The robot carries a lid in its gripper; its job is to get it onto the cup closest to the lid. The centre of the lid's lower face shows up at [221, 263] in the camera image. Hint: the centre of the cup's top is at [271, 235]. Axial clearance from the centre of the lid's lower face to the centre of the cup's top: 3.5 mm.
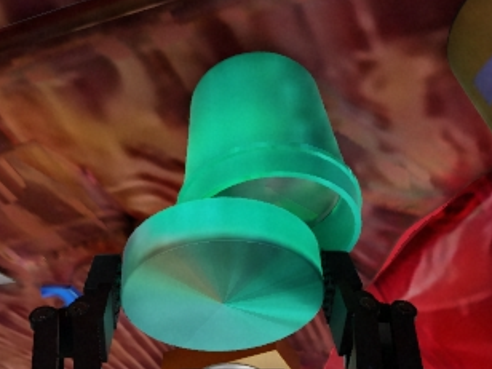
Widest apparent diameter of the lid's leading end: 196 px
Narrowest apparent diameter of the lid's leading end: 116 px
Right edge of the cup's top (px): [362, 229]
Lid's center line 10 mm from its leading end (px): [222, 289]
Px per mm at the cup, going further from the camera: 1.9
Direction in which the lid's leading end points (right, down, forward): [-0.03, -0.67, 0.74]
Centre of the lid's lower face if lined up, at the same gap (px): [272, 244]
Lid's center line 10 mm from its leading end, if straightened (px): [222, 288]
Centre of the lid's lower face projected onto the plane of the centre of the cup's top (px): [221, 254]
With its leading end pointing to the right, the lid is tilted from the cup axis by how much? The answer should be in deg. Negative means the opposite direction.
0
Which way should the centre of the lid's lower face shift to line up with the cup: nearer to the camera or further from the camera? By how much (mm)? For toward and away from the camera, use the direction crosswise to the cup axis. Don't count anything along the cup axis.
8.4 mm nearer
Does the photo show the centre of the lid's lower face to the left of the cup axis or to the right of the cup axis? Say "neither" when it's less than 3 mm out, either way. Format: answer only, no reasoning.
Left
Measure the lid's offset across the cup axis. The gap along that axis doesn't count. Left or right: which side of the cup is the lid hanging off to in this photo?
left
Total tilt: 1°
